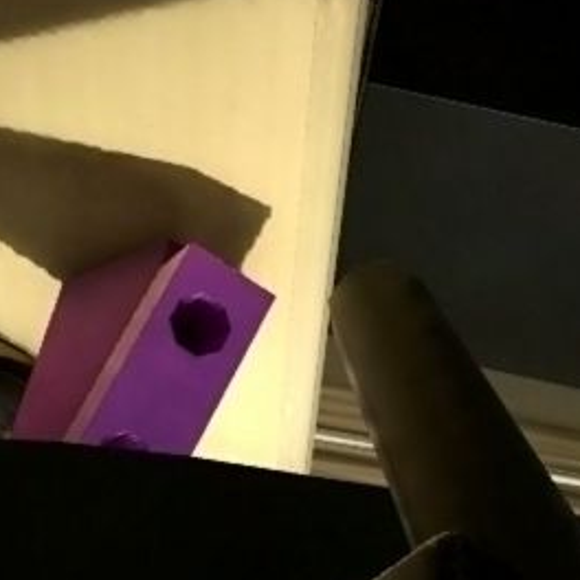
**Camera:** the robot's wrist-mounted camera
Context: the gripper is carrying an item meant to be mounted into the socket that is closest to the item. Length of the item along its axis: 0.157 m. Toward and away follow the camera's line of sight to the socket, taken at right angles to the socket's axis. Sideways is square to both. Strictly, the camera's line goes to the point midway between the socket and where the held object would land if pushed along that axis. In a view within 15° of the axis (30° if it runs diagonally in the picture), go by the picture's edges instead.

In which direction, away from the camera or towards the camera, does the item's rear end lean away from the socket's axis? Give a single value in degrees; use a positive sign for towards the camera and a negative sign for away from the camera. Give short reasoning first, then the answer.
Leading end at (376, 305)
50 mm back along its center line: (439, 431)
If it were straight, that would be at (567, 208)
The difference has a component of 170.6 px towards the camera
At about 7.72 px/mm, that's 170.6 / 7.72 = 22.1 mm
Its rear end leans asin(22.1 / 50) = 26° that way, so its leading end points away from the camera
Final answer: 26

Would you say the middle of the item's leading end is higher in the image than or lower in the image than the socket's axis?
Higher

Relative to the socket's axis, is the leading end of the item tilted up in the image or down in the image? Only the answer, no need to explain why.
Up

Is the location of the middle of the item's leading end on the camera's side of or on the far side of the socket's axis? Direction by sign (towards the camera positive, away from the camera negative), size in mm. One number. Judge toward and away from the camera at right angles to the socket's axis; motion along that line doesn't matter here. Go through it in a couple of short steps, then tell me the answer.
Leading end at (376, 305), socket at (123, 464)
Gap along the axis ≈ 167.4 mm
Pushed straight in, it lands at (97, 448)
Its miss has a component of 17.1 px towards the camera
Scale that way ≈ 3.81 px/mm
Offset = 17.1 / 3.81 = 4.5 mm
Final answer: 4.5

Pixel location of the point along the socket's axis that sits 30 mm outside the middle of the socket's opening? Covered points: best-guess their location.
(156, 450)

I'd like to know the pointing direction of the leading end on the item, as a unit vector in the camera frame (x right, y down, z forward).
[-0.08, -0.34, 0.94]
